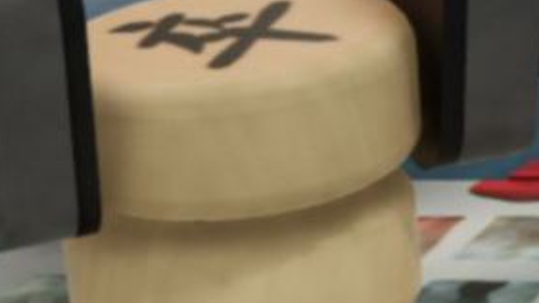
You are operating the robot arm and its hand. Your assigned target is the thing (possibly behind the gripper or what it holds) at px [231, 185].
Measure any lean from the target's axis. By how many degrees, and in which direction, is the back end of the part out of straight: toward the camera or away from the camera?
6°, toward the camera
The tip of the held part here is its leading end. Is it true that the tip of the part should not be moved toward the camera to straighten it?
No
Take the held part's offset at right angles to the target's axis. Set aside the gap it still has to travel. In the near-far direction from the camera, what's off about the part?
It's too near the camera.
